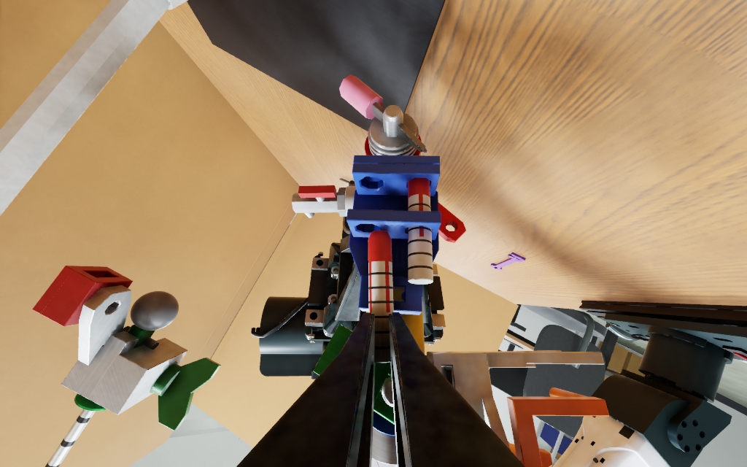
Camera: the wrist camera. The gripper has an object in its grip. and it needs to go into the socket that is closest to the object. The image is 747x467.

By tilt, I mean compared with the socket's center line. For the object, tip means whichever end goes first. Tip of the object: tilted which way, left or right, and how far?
4.2° to the left

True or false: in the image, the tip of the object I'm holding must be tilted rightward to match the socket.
True

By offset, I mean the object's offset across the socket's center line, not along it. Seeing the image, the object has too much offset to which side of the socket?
The right

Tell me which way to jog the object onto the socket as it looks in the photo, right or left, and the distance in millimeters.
Left, 4.5 millimeters

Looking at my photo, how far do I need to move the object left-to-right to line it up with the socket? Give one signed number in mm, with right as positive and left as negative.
-4.5 mm

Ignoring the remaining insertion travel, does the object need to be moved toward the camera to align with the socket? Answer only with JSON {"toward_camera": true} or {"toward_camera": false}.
{"toward_camera": false}

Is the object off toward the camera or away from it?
toward

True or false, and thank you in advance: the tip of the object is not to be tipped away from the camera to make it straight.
False

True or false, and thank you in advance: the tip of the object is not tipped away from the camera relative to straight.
True
